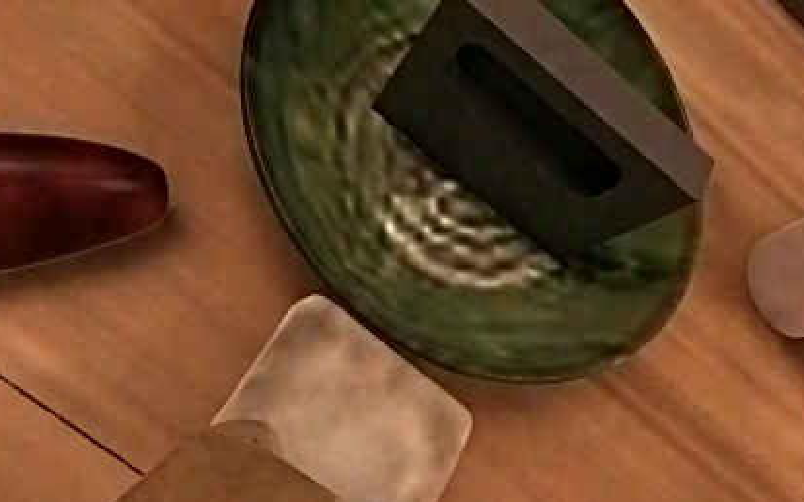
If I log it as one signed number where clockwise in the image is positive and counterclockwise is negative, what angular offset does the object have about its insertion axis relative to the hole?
5°

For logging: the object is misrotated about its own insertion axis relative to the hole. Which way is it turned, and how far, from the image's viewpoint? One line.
clockwise 5 degrees

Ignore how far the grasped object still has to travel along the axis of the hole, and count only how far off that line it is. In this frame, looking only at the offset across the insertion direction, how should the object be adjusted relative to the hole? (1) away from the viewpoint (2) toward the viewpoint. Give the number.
2

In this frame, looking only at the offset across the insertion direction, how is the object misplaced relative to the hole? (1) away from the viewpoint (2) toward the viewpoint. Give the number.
1

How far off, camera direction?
26.9 mm too far from the camera.
